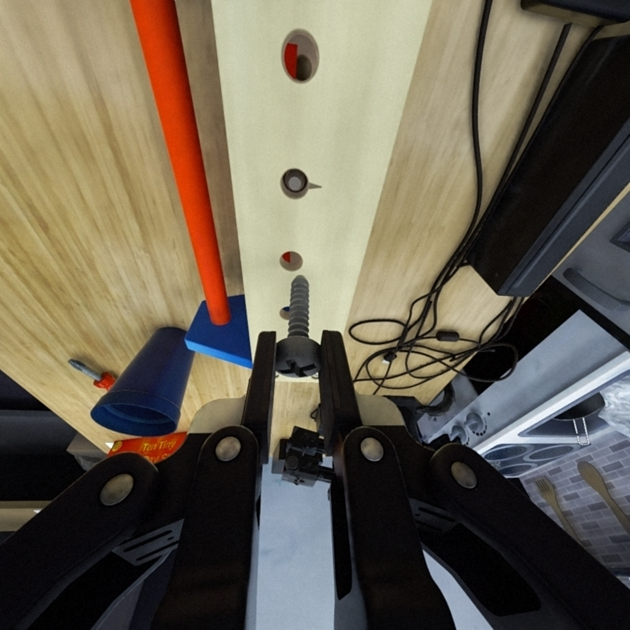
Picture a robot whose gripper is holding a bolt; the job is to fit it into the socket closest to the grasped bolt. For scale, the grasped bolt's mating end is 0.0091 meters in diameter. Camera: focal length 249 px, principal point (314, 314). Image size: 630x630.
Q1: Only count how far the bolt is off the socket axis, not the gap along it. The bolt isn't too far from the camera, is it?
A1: No, it isn't.
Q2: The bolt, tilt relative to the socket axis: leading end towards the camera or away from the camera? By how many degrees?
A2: Towards, 7 deg
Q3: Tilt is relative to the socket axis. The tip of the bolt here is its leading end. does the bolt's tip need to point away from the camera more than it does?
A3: yes
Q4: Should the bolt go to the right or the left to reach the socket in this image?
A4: The left
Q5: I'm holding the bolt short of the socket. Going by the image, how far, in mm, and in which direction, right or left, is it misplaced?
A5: 5 mm, right
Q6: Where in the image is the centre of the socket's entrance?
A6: (291, 261)
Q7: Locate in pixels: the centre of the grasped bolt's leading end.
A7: (300, 278)
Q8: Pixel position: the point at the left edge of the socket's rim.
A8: (280, 260)
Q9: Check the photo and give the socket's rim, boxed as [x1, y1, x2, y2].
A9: [280, 251, 302, 270]
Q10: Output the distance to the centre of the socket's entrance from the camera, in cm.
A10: 14.4 cm
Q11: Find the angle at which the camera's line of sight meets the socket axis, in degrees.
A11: 31 deg
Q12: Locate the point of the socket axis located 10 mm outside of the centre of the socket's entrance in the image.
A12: (290, 271)
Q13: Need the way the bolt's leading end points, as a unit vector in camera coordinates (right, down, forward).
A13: [-0.01, -0.77, 0.63]
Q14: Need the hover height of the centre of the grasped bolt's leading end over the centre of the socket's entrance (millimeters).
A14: 19 mm
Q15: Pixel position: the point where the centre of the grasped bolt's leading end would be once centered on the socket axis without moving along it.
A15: (290, 281)
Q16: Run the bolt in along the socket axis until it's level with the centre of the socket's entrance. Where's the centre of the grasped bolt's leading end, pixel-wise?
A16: (300, 259)
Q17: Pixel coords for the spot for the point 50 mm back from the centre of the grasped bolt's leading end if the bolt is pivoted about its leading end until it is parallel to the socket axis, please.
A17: (298, 359)
